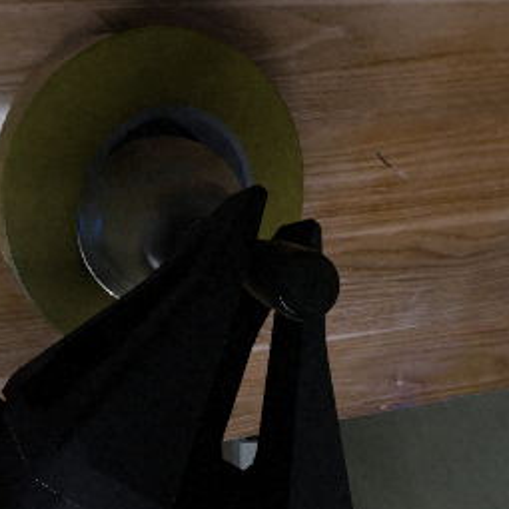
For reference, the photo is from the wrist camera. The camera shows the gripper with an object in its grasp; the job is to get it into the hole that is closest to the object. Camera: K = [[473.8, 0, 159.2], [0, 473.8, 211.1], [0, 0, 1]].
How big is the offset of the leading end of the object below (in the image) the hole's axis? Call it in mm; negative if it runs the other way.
10.6
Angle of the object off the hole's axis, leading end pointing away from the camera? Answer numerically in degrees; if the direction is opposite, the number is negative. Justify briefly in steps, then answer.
Leading end at (164,223)
50 mm back along its center line: (195,237)
If it were straight, that would be at (227,249)
The difference has a component of 30.8 px closer to the camera
At about 2.36 px/mm, that's 30.8 / 2.36 = 13.1 mm
Its back end leans asin(13.1 / 50) = 15° that way, so its leading end points farther from the camera
Answer: 15
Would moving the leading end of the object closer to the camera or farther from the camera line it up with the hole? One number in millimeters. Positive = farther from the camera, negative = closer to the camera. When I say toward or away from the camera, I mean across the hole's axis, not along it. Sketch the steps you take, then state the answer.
Leading end at (164,223), hole at (175,202)
Gap along the axis ≈ 10.2 mm
Pushed straight in, it lands at (155,219)
Its miss has a component of 13.6 px closer to the camera
Scale that way ≈ 1.87 px/mm
Offset = 13.6 / 1.87 = 7.3 mm
Answer: 7.3
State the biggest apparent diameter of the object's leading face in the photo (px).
174 px
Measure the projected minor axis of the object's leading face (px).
168 px
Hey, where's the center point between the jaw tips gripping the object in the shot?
(275,208)
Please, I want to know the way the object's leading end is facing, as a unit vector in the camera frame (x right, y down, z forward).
[-0.20, -0.07, 0.98]
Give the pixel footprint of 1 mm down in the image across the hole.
2.1
